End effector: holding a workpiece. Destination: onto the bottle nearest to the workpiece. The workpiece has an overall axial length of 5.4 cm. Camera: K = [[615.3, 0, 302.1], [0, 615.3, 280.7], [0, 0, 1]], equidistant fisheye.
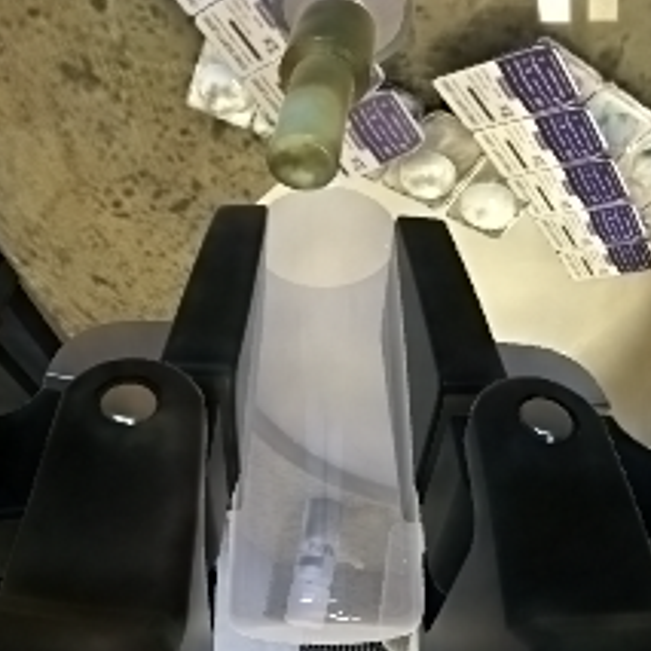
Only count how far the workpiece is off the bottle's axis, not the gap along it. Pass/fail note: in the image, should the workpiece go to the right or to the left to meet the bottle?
To the left
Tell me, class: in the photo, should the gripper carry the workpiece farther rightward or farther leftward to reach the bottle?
It should carry it farther leftward.
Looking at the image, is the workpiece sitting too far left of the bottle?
No
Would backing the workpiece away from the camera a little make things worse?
Yes
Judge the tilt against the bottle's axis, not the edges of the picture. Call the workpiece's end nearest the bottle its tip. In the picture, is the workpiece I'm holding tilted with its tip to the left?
Yes
